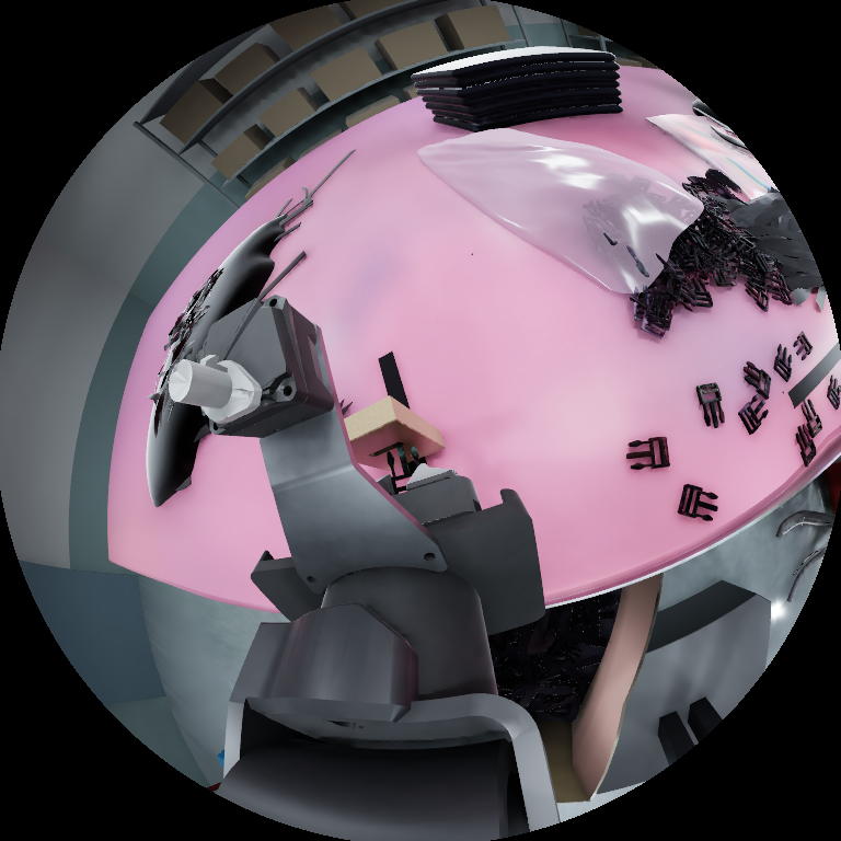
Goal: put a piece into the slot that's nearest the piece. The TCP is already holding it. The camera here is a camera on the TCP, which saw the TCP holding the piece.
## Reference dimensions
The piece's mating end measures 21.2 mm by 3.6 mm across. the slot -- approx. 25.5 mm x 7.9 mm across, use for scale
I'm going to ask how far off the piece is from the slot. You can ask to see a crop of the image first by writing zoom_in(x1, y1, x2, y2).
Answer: zoom_in(330, 390, 450, 510)
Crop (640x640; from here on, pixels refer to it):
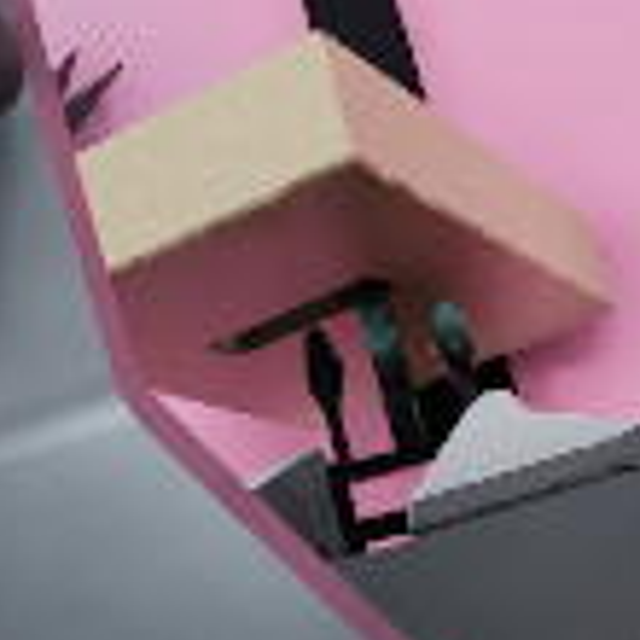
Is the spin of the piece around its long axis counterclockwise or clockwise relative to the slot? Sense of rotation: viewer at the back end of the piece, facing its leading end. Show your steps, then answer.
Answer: Across its leading end, its midline runs from (356,300) to (388,292)
Matched to the slot, that would run from (358,302) to (386,290)
So it's rolled about 24° clockwise
Final answer: Clockwise
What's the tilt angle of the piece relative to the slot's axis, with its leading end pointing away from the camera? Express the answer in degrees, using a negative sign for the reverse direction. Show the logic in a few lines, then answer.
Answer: If it were straight, the piece would be seen about 70° from end-on
It's seen about 71° from end-on
Its back end leans 71 - 70 = 1° farther from the camera, so its leading end points closer to the camera
Final answer: -1
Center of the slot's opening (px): (300,318)
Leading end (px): (372,296)
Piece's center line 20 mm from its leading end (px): (411,446)
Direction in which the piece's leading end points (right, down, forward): [-0.26, -0.88, 0.39]
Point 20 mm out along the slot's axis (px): (338,465)
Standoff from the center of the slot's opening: 0.7 mm
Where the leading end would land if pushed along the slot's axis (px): (370,292)
